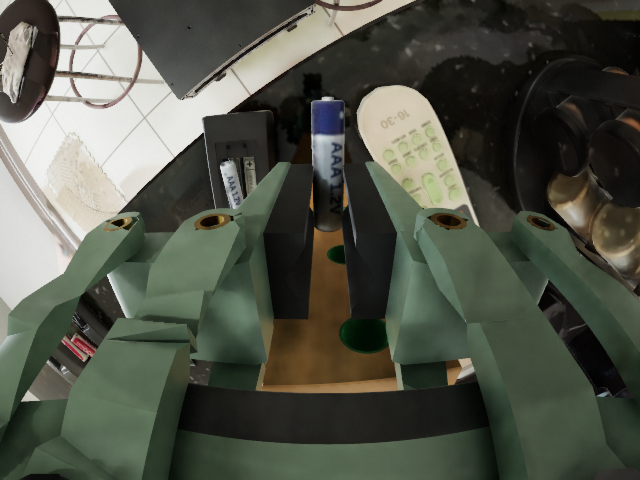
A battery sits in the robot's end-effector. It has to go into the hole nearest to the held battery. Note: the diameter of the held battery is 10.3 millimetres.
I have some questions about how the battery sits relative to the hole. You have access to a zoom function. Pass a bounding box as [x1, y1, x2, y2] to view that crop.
[230, 130, 420, 320]
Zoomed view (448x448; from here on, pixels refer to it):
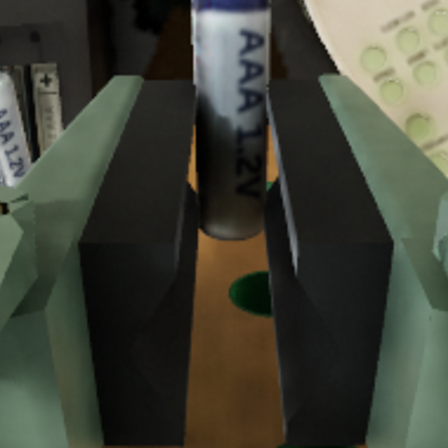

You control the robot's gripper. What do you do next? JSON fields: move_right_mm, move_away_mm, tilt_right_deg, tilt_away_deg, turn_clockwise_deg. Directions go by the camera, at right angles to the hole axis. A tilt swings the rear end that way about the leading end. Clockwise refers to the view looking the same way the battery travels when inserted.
{"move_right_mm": 6.7, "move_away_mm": 2.6, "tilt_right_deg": 0, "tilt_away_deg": 0, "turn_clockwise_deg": 0}
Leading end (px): (231, 228)
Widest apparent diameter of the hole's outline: 81 px
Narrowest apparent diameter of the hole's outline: 42 px
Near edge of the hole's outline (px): (273, 315)
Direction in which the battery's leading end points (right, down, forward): [0.01, 0.87, 0.49]
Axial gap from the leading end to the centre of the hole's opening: 13 mm
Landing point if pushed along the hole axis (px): (231, 300)
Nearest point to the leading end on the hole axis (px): (276, 222)
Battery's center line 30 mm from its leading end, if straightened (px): (232, 28)
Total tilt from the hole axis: 0°
